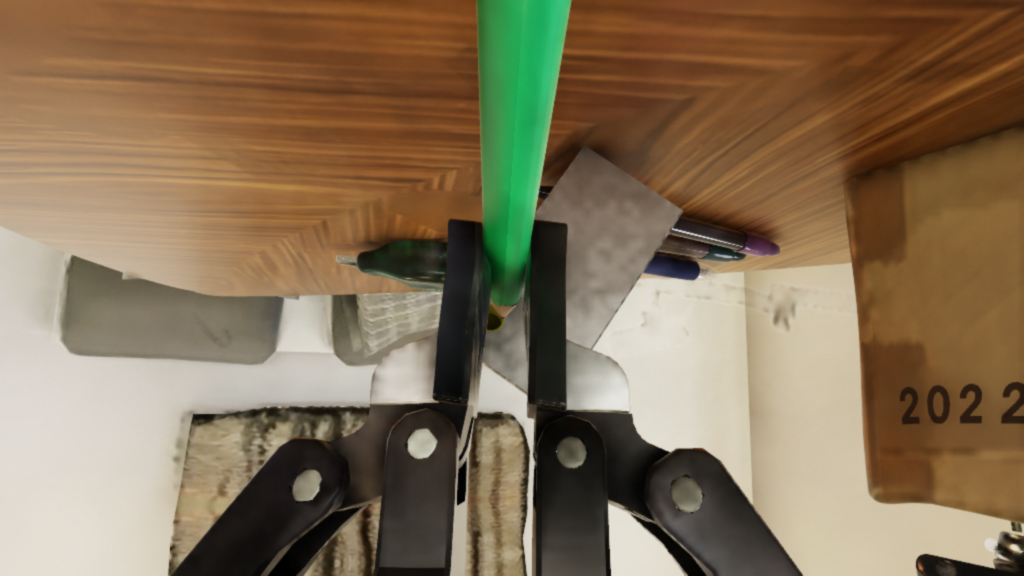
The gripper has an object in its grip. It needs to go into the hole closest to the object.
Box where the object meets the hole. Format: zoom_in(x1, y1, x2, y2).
zoom_in(460, 250, 560, 350)
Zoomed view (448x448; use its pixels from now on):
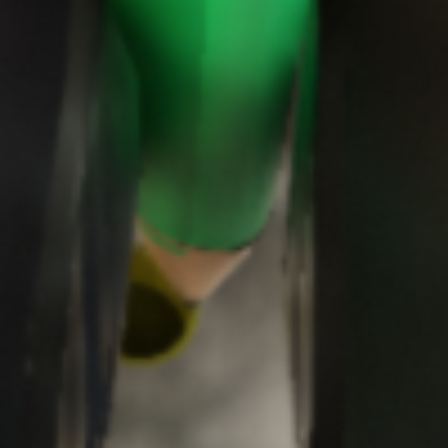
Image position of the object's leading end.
x=190, y=305
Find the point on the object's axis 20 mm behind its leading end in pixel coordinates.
x=198, y=206
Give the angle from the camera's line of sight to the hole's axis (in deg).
6.9
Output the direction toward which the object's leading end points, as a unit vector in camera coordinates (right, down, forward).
[-0.04, 0.34, 0.94]
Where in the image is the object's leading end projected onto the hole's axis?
x=134, y=300
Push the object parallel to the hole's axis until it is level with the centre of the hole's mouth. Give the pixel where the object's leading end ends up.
x=190, y=309
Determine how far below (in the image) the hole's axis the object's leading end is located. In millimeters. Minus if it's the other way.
0.3
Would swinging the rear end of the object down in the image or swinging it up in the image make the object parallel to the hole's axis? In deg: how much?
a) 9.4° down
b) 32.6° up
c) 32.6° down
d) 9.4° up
a
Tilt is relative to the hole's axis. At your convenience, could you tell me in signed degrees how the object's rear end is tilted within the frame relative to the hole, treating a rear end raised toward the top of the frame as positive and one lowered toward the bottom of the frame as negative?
+9.4°
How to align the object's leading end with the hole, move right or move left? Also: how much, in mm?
3.6 mm left
